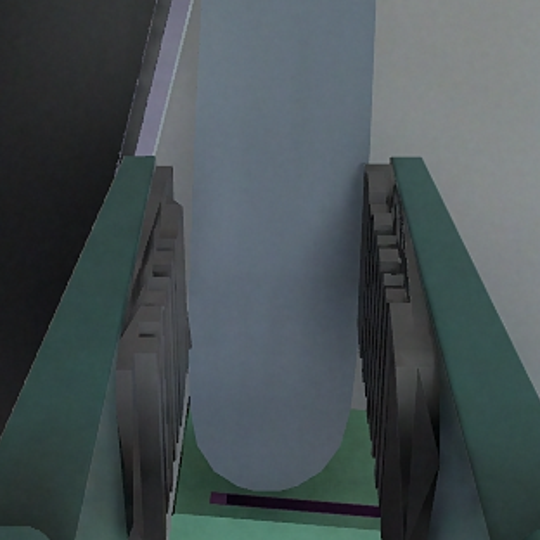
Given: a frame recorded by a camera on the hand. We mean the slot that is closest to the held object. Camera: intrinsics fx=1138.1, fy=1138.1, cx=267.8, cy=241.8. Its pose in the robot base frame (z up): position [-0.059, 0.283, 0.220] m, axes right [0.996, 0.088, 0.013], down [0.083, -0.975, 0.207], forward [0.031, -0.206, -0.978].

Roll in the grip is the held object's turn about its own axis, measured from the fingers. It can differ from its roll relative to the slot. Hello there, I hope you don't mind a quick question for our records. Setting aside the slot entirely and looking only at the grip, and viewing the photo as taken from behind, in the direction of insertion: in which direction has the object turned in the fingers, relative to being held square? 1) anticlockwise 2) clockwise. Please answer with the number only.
1

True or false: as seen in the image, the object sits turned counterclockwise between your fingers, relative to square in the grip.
True

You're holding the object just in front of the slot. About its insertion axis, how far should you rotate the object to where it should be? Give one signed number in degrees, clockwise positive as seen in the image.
+3°

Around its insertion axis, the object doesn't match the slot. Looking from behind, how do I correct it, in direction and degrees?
Clockwise by 3°

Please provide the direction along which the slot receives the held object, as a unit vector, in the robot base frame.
[-0.01, -0.98, -0.20]

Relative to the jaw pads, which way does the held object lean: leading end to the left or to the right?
left

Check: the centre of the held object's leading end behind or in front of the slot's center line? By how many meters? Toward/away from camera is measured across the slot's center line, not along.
0.001 m in front

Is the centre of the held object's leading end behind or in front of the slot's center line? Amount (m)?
0.001 m in front

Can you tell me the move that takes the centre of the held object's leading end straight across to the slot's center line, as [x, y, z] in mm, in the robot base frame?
[6.2, 0.0, 0.0]

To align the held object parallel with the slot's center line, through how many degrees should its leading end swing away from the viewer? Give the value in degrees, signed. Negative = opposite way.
-9

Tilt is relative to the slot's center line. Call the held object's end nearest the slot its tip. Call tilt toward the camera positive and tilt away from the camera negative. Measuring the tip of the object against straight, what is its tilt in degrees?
-9°

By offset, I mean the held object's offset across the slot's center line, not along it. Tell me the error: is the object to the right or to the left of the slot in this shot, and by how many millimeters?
To the left, 6 millimeters

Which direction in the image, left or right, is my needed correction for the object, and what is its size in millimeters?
Right, 6 mm

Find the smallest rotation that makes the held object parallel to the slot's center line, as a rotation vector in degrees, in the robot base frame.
[-8, 1, -3]
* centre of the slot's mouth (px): (305, 505)
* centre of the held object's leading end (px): (266, 486)
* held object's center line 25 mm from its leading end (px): (272, 355)
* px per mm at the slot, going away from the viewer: 4.0
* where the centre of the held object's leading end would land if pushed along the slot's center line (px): (265, 502)
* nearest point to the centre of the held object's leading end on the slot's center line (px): (307, 489)
